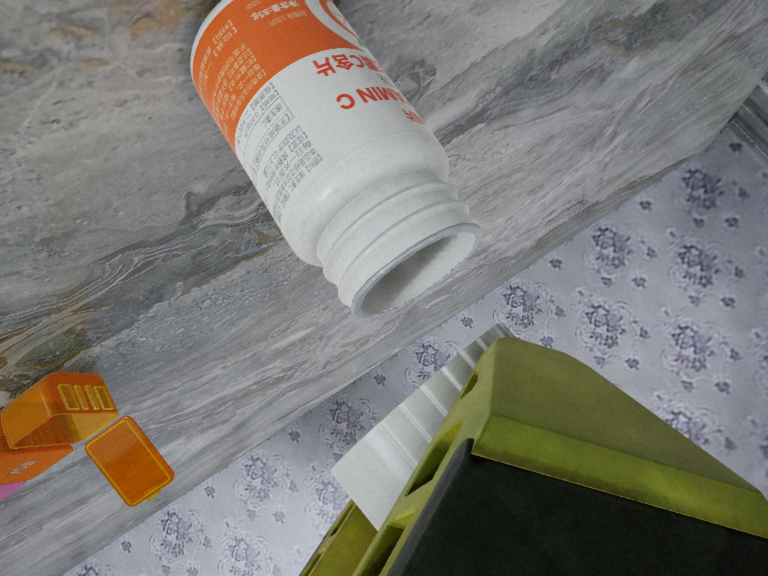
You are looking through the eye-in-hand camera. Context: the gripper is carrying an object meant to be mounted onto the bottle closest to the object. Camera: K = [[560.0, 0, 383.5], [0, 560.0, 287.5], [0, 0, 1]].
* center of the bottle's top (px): (418, 275)
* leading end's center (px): (417, 395)
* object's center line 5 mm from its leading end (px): (435, 416)
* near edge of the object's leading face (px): (408, 395)
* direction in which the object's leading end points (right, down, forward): [-0.64, -0.73, 0.22]
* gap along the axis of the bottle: 25 mm
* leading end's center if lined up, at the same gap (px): (480, 365)
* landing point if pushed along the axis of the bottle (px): (351, 289)

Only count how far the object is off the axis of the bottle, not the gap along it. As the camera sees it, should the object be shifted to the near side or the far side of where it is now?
the far side

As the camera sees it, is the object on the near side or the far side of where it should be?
the near side

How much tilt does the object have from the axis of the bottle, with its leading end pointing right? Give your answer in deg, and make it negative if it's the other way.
-8

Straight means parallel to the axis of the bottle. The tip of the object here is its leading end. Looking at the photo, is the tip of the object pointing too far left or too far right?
It's pointing too far left.

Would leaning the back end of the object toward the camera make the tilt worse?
No

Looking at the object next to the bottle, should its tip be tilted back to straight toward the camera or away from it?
Its tip should be tilted back away from the camera.
